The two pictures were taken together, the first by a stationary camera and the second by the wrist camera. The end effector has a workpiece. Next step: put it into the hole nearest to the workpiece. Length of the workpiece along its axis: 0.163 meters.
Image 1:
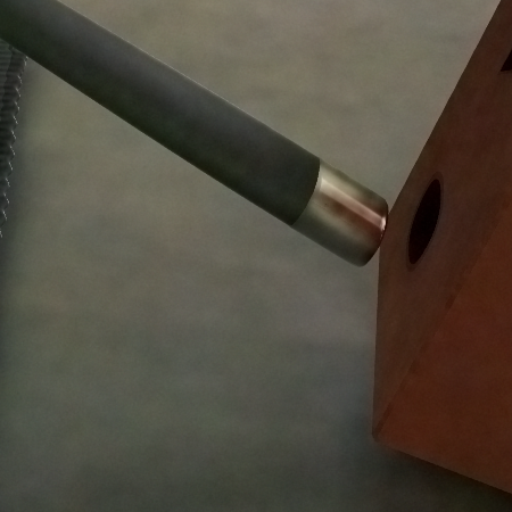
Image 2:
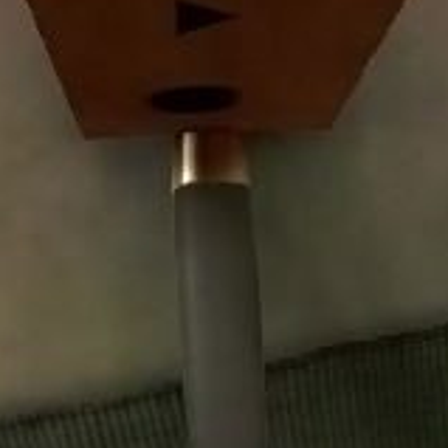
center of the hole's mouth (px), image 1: (424, 221)
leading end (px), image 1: (374, 234)
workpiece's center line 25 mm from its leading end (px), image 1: (229, 153)
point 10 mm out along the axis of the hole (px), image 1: (362, 197)
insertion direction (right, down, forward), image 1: [0.93, 0.37, 0.08]
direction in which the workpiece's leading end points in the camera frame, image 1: [0.86, 0.49, 0.14]
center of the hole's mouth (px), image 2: (194, 100)
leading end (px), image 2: (207, 136)
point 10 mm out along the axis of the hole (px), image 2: (197, 147)
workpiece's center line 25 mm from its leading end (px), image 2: (215, 254)
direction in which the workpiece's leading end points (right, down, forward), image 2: [-0.05, -0.98, 0.20]
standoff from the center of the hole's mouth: 6.4 mm
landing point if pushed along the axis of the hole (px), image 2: (205, 107)
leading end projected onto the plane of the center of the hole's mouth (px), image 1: (413, 250)

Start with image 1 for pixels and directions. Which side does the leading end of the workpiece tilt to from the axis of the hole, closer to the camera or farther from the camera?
farther

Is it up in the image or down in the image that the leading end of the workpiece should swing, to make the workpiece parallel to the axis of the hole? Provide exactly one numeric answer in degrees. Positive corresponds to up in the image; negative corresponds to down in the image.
8

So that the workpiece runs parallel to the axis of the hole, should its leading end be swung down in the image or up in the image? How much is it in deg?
8 deg up

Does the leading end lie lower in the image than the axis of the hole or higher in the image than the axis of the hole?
lower

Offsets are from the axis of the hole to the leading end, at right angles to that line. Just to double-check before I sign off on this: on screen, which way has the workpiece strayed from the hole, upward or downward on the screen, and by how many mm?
Downward, 4.6 mm

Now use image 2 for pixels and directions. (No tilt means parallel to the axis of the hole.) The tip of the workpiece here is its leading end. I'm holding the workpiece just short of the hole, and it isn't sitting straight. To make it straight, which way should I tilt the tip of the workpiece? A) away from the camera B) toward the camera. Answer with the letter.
B

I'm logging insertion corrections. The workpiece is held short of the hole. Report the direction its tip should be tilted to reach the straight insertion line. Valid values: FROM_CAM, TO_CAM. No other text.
TO_CAM
